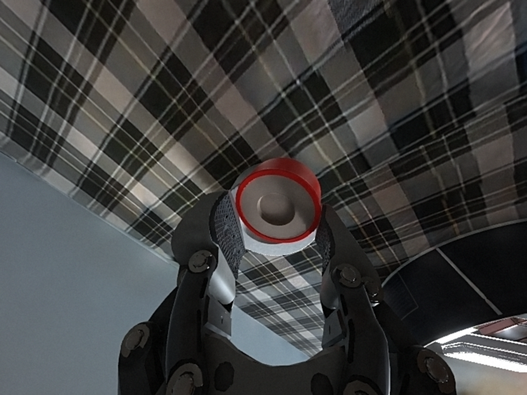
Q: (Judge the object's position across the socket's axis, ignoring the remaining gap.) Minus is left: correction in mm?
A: -7.5 mm

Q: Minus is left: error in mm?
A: 7.5 mm

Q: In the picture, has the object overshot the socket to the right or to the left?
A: It has overshot to the right.

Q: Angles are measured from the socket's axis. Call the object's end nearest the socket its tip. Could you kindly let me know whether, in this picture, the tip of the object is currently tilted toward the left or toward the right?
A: The tip is tilted toward the right.

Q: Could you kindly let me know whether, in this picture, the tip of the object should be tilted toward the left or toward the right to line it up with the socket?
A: The tip should be tilted toward the left.

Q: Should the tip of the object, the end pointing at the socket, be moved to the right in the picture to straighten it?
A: No

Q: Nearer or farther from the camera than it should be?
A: nearer

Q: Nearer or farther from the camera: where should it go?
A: farther
